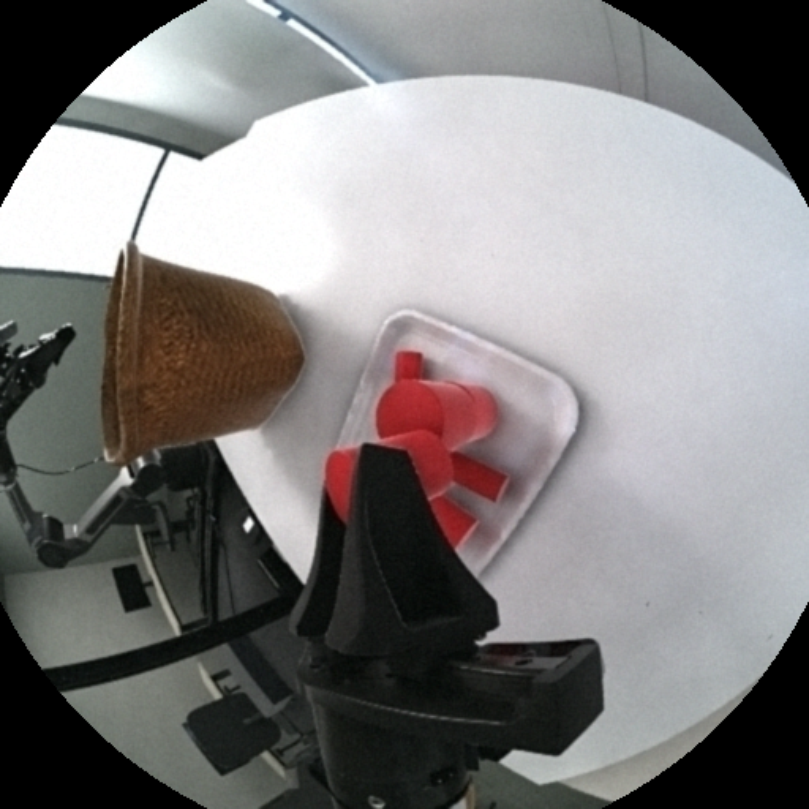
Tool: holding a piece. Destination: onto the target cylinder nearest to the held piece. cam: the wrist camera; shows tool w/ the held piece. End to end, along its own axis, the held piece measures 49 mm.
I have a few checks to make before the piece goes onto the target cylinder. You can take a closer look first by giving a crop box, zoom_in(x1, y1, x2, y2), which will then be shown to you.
zoom_in(290, 310, 530, 550)
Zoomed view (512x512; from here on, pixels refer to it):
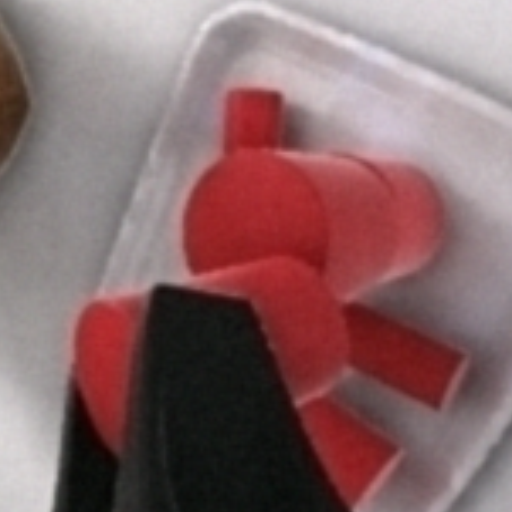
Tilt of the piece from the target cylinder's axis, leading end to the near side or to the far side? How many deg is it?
15 degrees to the near side
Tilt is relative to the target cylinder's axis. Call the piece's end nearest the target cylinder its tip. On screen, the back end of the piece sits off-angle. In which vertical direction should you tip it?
Up
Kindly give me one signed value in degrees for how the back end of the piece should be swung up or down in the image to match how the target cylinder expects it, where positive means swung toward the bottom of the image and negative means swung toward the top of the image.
-3°
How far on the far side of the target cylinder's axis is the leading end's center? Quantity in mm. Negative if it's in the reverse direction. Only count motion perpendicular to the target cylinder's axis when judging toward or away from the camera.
-10
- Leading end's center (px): (292, 327)
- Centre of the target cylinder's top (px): (249, 236)
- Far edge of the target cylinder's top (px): (182, 253)
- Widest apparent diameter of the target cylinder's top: 174 px
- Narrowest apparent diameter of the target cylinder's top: 146 px
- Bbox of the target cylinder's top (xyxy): [181, 148, 327, 322]
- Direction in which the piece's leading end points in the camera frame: [0.74, -0.12, 0.67]
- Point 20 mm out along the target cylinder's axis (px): (200, 241)
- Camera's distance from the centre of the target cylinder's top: 16.9 cm
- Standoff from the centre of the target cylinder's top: 5 mm
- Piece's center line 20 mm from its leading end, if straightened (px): (245, 343)
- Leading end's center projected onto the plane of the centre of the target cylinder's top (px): (303, 323)
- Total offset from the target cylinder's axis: 26 mm
